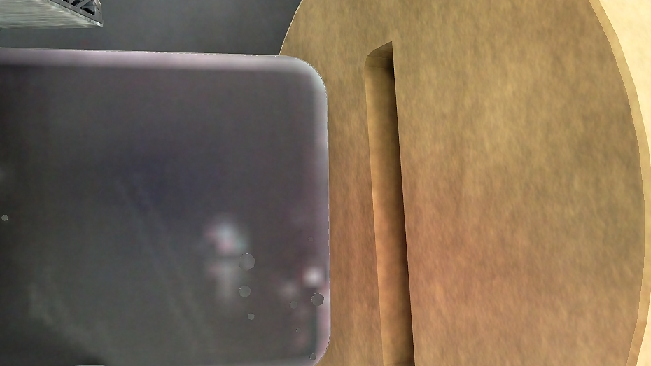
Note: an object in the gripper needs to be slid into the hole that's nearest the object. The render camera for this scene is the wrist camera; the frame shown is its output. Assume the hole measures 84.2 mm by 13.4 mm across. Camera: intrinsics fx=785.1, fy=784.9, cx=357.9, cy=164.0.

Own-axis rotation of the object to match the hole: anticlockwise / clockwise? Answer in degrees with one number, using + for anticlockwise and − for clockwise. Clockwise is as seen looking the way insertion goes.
+5.6

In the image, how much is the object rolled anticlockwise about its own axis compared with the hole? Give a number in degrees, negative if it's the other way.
-5.6

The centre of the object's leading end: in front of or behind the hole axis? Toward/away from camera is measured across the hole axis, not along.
behind

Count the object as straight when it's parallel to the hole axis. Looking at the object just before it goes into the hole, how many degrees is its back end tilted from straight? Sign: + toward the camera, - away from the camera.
-17.8°

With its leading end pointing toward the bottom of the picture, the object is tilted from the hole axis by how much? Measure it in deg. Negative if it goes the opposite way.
+0.4

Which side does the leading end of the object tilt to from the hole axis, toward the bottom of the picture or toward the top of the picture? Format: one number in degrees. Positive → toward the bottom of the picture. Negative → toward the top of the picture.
+0.4
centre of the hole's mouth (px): (388, 210)
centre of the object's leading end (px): (326, 214)
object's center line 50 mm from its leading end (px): (120, 218)
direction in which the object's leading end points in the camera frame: [0.97, -0.01, 0.26]
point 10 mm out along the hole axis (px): (355, 211)
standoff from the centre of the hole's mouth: 12.6 mm
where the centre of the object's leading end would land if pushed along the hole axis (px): (367, 212)
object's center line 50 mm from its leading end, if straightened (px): (129, 220)
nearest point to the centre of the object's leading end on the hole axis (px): (345, 211)
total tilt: 17.8°
